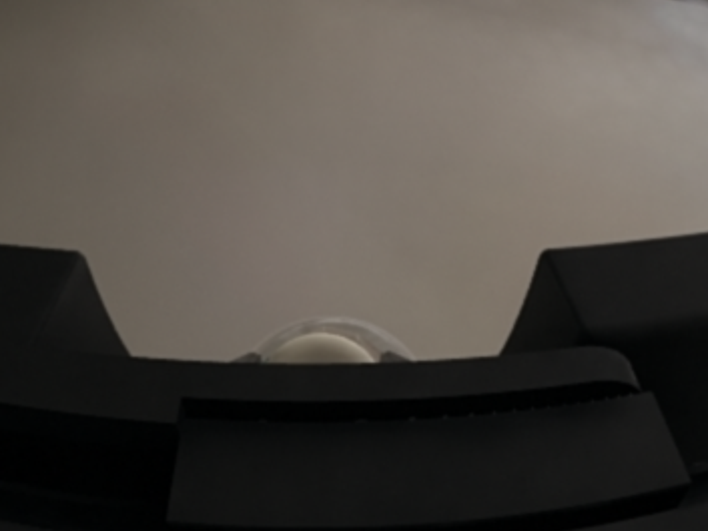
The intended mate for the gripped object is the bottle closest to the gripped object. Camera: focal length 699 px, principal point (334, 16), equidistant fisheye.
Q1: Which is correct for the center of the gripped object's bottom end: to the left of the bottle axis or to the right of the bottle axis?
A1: Left
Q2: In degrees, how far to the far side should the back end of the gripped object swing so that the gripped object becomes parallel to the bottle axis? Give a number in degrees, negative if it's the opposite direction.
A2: +23.0
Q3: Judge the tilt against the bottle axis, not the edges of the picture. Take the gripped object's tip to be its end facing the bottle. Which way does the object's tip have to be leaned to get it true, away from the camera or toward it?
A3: Toward
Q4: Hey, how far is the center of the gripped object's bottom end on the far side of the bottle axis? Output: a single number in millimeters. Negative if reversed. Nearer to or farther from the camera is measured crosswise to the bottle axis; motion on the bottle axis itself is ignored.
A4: -9.6
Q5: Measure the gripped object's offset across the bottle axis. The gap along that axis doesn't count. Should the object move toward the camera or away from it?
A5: away
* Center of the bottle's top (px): (330, 366)
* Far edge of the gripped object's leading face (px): (319, 333)
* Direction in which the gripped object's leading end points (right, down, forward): [-0.02, 0.44, 0.90]
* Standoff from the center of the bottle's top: 8.4 mm
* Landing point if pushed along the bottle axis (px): (321, 402)
